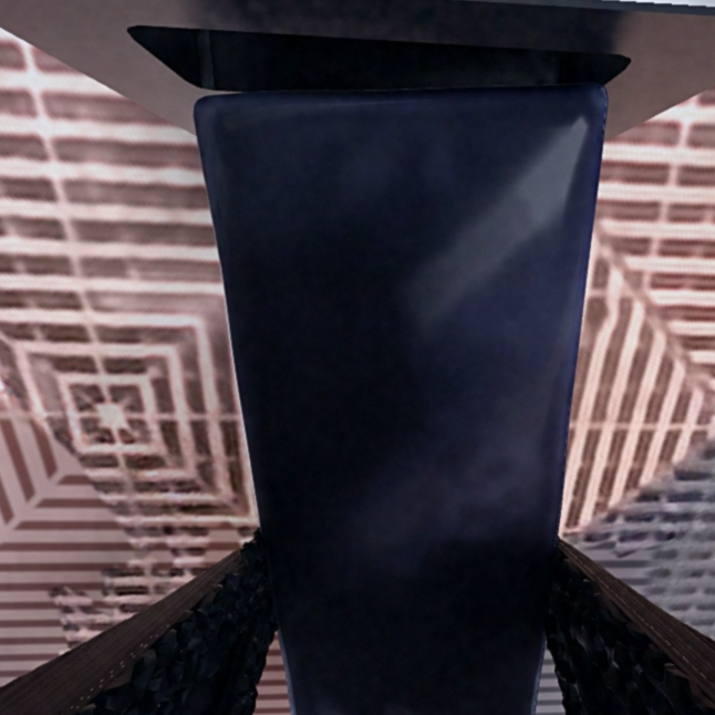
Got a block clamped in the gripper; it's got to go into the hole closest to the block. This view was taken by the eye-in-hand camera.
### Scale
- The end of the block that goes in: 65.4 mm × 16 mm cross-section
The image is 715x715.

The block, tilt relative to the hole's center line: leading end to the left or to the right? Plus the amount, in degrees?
left, 4°

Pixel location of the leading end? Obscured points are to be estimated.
(396, 99)

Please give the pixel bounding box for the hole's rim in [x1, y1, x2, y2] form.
[112, 23, 642, 111]

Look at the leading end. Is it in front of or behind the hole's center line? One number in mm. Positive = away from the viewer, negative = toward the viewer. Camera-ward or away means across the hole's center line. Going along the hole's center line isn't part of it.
+2

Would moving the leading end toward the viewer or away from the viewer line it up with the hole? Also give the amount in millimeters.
toward, 2 mm

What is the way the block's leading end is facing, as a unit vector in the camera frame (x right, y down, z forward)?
[-0.03, -0.96, -0.29]

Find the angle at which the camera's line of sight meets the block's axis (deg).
70°

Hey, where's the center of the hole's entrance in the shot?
(383, 75)

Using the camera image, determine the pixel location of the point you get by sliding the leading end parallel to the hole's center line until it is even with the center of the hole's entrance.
(396, 82)

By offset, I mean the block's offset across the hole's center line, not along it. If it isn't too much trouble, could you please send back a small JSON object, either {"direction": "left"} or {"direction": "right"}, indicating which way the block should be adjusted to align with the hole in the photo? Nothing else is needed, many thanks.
{"direction": "left"}

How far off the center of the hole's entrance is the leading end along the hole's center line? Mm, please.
2 mm

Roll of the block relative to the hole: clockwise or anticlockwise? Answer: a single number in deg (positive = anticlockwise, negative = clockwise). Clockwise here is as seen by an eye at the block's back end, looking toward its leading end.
+2

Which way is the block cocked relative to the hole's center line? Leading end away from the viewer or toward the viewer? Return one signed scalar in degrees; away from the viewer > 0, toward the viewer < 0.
+3

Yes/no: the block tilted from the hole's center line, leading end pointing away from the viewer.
yes
